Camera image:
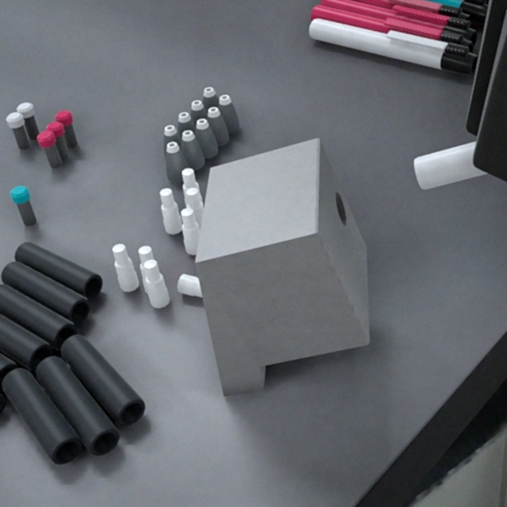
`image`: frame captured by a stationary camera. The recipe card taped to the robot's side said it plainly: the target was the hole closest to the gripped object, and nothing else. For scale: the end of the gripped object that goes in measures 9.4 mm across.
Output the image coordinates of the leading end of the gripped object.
(418, 174)

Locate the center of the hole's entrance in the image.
(341, 208)

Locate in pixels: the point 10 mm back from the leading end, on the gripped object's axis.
(452, 165)

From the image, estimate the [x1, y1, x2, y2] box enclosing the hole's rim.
[335, 192, 346, 225]

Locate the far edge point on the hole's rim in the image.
(344, 207)

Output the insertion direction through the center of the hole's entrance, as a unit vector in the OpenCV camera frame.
[-0.92, 0.22, 0.31]

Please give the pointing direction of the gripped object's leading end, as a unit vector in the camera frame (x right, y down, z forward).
[-0.90, 0.22, 0.38]

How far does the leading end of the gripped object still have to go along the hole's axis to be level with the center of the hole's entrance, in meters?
0.023 m

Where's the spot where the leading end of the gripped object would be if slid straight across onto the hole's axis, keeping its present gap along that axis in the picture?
(419, 189)

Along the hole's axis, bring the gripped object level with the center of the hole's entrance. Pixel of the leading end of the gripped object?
(342, 193)

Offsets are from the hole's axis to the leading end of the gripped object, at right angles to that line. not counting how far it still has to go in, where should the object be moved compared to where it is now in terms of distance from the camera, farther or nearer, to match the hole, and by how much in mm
nearer, 7 mm

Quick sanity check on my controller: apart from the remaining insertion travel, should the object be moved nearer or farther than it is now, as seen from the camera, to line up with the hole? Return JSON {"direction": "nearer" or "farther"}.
{"direction": "nearer"}
